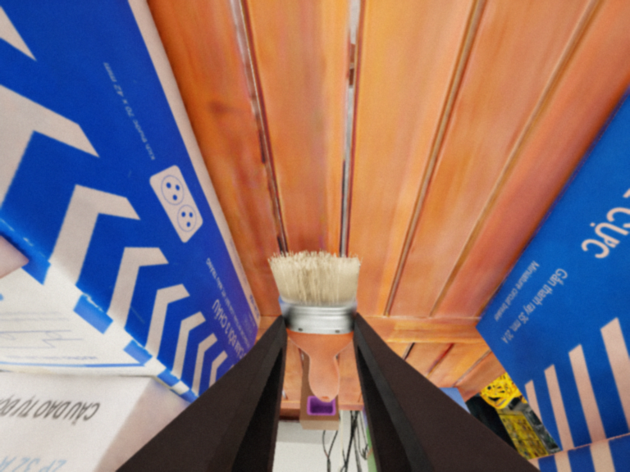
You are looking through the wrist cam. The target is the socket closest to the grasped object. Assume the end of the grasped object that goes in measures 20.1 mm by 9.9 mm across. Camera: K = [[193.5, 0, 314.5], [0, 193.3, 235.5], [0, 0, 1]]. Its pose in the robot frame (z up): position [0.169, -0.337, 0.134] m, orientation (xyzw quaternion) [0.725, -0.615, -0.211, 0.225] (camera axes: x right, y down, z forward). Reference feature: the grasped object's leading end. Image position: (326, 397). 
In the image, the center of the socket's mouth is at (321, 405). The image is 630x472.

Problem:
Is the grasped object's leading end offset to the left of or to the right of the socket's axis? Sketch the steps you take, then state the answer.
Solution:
Leading end at (326, 397), socket at (321, 405)
Gap along the axis ≈ 23.0 mm
Pushed straight in, it lands at (326, 405)
Its miss has a component of 5.6 px to the right
Scale that way ≈ 1.07 px/mm
Offset = 5.6 / 1.07 = 5.2 mm
So: Right
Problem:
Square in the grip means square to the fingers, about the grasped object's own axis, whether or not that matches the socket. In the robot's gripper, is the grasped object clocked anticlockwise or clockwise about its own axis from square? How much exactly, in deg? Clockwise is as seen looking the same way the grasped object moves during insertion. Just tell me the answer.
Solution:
5° clockwise
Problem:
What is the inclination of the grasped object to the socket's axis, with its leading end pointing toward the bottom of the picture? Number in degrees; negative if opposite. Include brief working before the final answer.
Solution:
Leading end at (326, 397)
50 mm back along its center line: (324, 373)
If it were straight, that would be at (324, 374)
The difference has a component of 0.5 px toward the top of the picture
At about 1.63 px/mm, that's 0.5 / 1.63 = 0.3 mm
Its tail end leans asin(0.3 / 50) = 0° that way
So: 0
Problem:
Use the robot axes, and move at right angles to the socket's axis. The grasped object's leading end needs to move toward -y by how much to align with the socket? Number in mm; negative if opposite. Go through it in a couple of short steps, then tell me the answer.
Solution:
Move to the right ≈ -5.2 mm, along [0.22, -0.98, -0.03]
Move toward the bottom of the picture ≈ 0.2 mm, along [0.01, -0.03, 1.00]
y: -5.2 × -0.98 + 0.2 × -0.03 = 5.1 mm
So: -5.1
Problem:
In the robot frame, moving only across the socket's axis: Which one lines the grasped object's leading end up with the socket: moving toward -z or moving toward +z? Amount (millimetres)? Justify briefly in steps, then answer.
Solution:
Move to the right ≈ -5.2 mm, along [0.22, -0.98, -0.03]
Move toward the bottom of the picture ≈ 0.2 mm, along [0.01, -0.03, 1.00]
z: -5.2 × -0.03 + 0.2 × 1.0 = 0.4 mm
So: 0.4 mm +z
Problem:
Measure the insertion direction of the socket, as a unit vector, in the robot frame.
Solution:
[-0.98, -0.22, 0.00]
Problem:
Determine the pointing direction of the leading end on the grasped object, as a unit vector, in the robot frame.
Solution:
[-0.98, -0.22, 0.01]
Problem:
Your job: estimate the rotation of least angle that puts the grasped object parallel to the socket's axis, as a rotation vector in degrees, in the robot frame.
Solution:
[0, 0, 0]
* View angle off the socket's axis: 13°
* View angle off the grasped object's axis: 15°
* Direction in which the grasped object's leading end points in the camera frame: [0.06, 0.81, 0.58]
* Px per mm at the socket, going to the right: 1.1
